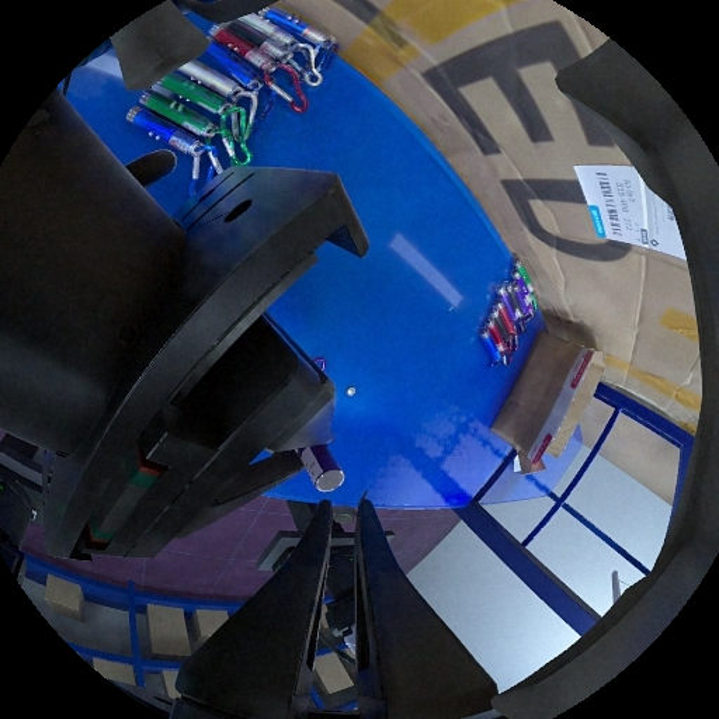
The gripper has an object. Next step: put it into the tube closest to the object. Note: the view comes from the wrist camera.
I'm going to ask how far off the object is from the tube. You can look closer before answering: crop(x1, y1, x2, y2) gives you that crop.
crop(250, 420, 400, 570)
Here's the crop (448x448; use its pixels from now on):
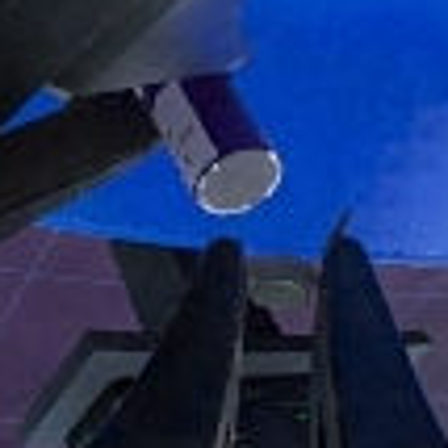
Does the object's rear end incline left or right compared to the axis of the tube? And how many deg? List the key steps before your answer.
Leading end at [281, 273]
10 mm back along its center line: [276, 338]
If it were straight, that would be at [316, 333]
The difference has a component of 36.8 px left
At about 8.38 px/mm, that's 36.8 / 8.38 = 4.4 mm
Its rear end leans asin(4.4 / 10) = 26° that way, so its leading end points right
Answer: left, 26°
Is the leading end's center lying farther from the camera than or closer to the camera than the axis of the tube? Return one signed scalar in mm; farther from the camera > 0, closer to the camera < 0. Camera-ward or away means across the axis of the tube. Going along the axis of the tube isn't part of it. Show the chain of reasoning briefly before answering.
Leading end at [281, 273], tube at [240, 182]
Gap along the axis ≈ 13.5 mm
Pushed straight in, it lands at [240, 200]
Its miss has a component of 16.5 px farther from the camera
Scale that way ≈ 4.47 px/mm
Offset = 16.5 / 4.47 = 3.7 mm
Answer: 3.7
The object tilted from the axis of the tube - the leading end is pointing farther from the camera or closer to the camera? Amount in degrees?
farther, 9°
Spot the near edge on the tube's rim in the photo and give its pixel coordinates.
[227, 159]
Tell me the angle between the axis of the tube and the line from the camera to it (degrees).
52°
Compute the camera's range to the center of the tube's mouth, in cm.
11.5 cm
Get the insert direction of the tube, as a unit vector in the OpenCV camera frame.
[-0.45, -0.38, 0.81]
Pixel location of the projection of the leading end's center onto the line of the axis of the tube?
[282, 255]
